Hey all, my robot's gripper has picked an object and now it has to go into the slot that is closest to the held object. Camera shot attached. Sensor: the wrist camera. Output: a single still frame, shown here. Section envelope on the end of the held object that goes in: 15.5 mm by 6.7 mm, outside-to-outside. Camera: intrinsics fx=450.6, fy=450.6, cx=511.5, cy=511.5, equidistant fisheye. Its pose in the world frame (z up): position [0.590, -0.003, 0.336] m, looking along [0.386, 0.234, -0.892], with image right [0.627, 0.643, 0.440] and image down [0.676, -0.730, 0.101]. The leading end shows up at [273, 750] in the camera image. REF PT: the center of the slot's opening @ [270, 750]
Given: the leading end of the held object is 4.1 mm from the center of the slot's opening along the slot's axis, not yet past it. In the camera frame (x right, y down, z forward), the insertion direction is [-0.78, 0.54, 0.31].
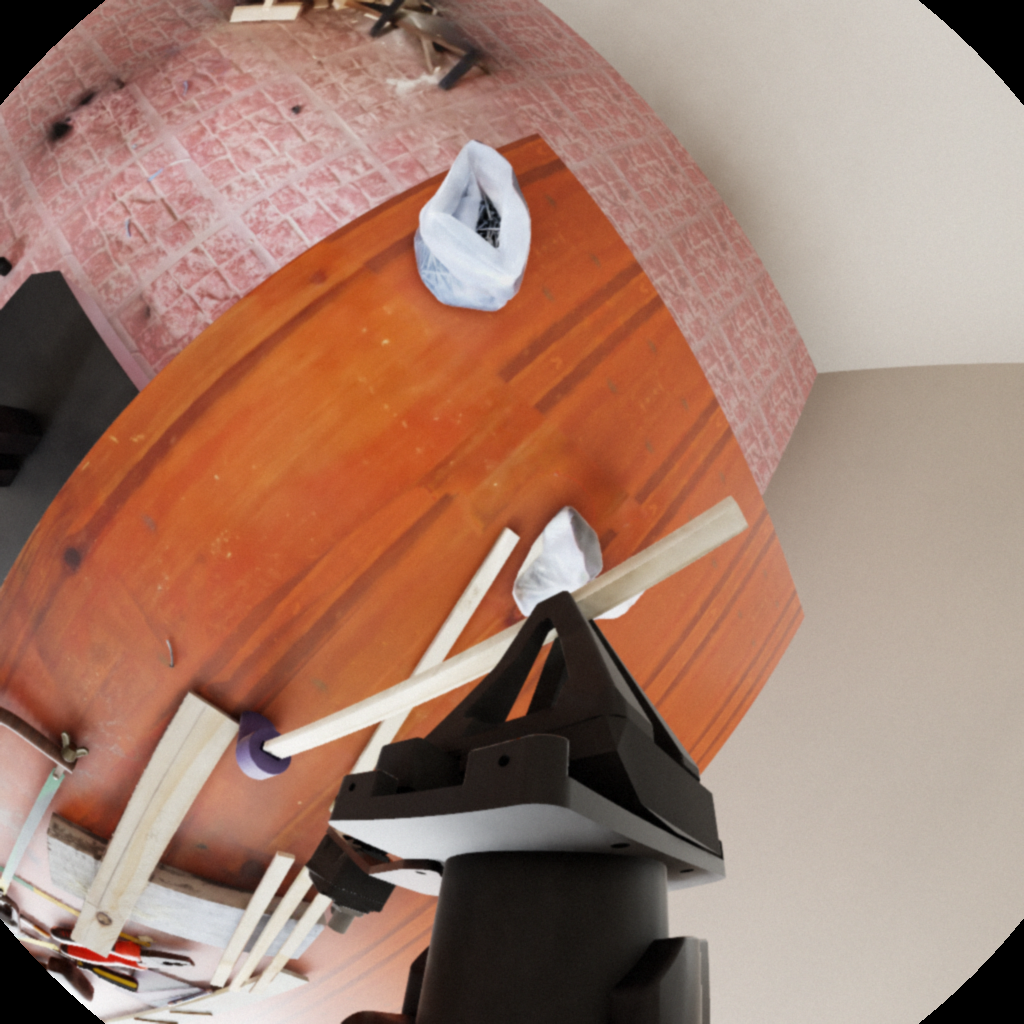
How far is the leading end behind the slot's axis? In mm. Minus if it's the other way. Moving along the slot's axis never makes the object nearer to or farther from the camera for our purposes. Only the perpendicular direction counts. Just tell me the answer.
-0.4

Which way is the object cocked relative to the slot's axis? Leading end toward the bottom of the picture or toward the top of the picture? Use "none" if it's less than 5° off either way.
none

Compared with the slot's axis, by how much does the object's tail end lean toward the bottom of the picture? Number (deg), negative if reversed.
+1

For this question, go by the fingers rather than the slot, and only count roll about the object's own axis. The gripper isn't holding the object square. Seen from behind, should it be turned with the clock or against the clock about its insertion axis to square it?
It should be turned with the clock.

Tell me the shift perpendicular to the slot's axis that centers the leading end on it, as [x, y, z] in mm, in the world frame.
[0.0, 0.3, -0.4]

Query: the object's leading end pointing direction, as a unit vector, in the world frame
[-0.02, -0.82, -0.57]

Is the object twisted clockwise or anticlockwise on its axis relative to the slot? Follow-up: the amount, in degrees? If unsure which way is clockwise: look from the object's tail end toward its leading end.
7° anticlockwise

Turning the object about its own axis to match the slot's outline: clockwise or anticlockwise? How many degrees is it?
7° clockwise

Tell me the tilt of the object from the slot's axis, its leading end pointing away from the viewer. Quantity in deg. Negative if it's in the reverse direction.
0

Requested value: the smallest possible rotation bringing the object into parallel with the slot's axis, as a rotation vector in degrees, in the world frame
[0, -1, 1]

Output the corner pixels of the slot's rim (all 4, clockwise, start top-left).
[262, 740], [282, 752], [278, 761], [258, 749]

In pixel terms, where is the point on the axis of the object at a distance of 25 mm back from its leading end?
[290, 743]

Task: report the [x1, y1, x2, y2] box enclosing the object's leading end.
[262, 741, 283, 759]

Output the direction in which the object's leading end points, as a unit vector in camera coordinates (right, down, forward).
[-0.79, 0.52, 0.31]

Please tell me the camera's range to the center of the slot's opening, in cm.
33.7 cm

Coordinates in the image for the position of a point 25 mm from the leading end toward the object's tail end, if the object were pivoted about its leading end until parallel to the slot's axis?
[289, 743]

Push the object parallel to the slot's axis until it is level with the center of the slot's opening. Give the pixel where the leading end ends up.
[270, 751]
